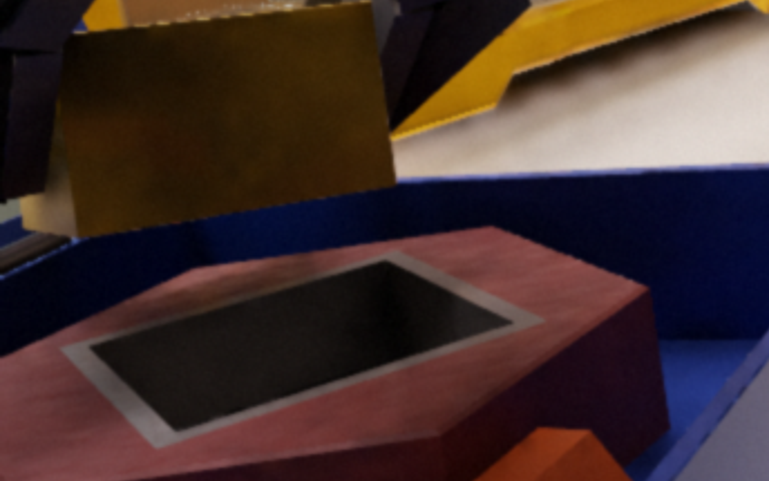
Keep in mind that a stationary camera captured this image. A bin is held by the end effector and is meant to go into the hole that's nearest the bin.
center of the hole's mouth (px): (294, 335)
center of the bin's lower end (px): (205, 208)
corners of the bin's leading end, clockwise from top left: (23, 230), (304, 184), (398, 185), (78, 239)
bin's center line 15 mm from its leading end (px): (191, 112)
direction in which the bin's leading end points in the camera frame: [0.13, 0.99, 0.02]
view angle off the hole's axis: 73°
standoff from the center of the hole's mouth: 16.4 mm
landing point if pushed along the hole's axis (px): (224, 309)
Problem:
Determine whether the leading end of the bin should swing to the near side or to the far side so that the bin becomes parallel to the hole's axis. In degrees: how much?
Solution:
10° to the far side
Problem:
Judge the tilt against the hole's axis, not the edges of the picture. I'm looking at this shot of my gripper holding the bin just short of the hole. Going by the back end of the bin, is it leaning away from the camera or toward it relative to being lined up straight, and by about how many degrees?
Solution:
Away from the camera, 10°
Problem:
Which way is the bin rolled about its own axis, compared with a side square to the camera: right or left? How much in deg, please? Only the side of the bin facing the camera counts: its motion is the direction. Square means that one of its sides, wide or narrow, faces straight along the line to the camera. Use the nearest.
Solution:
14° right
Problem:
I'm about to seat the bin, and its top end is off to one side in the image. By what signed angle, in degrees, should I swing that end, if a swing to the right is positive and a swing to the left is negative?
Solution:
-3°
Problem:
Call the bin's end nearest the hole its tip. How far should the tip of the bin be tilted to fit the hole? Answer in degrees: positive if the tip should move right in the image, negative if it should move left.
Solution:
+3°
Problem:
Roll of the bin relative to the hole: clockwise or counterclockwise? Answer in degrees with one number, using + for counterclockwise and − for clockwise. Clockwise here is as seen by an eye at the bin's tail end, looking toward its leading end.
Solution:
-1
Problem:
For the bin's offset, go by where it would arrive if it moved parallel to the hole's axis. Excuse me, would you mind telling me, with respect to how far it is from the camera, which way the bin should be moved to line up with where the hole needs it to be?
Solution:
Nearer the camera
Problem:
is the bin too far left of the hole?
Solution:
yes
